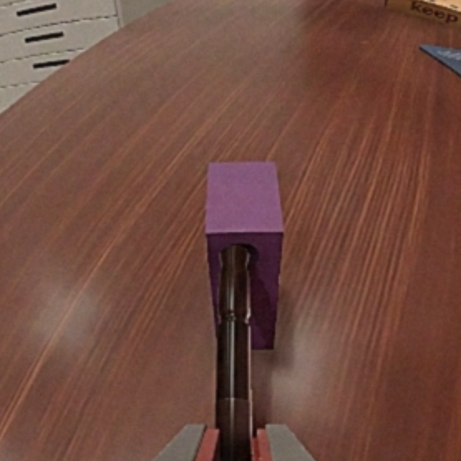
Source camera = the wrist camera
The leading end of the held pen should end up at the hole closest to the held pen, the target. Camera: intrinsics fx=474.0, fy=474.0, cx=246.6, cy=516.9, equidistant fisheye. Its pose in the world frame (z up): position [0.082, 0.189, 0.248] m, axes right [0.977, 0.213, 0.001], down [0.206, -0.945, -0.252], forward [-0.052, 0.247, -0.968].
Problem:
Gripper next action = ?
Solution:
Swing the held pen's back end 13.2° toward the viewer, pivoting on its leading end. Shift the held pen 1.9 mm to the right and 3.1 mm away from the viewer. Then guide it straight in.
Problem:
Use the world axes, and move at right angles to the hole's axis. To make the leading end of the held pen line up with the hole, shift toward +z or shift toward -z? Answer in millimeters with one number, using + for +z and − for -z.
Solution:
-3.1
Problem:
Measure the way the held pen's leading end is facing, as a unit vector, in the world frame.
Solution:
[-0.21, 0.95, 0.23]
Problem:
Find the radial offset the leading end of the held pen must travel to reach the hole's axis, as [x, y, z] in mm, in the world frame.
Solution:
[1.9, 0.5, -3.1]
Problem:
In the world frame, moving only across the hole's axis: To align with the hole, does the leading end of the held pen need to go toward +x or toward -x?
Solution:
+x
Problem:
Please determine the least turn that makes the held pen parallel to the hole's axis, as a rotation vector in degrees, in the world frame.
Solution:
[-13, -3, 1]
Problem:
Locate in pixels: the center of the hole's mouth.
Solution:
(241, 255)
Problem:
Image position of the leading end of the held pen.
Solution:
(234, 251)
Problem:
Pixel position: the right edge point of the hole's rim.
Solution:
(259, 255)
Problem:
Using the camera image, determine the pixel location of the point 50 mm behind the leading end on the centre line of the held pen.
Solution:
(233, 425)
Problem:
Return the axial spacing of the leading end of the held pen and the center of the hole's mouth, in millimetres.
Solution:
1.6 mm
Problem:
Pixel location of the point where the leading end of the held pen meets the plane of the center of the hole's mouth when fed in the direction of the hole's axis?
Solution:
(234, 248)
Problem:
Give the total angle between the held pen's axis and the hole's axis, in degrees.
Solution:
13.3°
